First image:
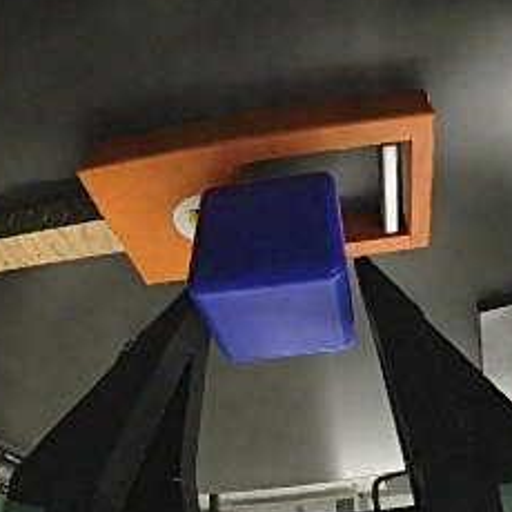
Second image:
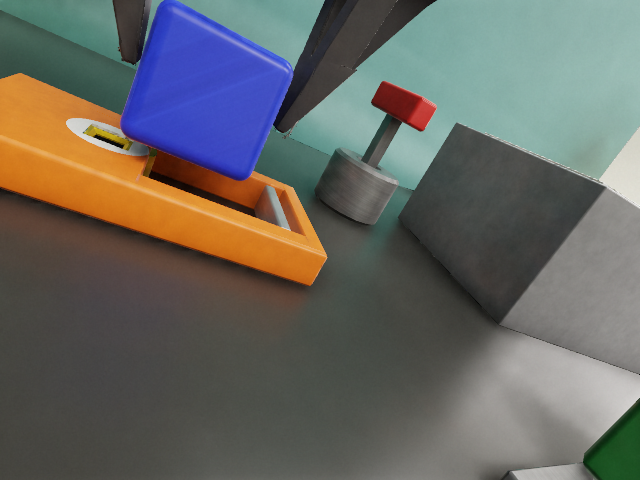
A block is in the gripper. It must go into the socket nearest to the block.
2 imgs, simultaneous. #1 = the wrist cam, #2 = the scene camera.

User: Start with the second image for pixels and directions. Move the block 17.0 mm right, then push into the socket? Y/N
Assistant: No. Swing the block's rear end 4° toward the camera, pivoting on its leading end. Then make that move, and guide it straight in.
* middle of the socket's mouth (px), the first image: (328,203)
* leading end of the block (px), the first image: (276,220)
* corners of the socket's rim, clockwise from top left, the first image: (229,166), (411,140), (410,234), (260,255)
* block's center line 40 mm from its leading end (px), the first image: (277,322)
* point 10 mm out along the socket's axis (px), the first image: (330,225)
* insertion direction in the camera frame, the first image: [-0.08, -0.78, 0.62]
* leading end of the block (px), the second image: (185,150)
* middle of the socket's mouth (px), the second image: (226,183)
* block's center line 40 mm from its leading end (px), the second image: (229,35)
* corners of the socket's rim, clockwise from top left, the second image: (155,135), (284,189), (305,235), (139,174)
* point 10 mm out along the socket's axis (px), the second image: (237,158)
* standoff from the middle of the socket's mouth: 5.3 mm
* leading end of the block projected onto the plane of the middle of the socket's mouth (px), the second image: (180,163)
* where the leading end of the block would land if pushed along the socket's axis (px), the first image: (276,208)
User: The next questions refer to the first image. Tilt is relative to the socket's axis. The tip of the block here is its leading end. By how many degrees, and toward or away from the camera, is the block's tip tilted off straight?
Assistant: 4 degrees, away from the camera.
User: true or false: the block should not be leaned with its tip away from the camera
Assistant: true
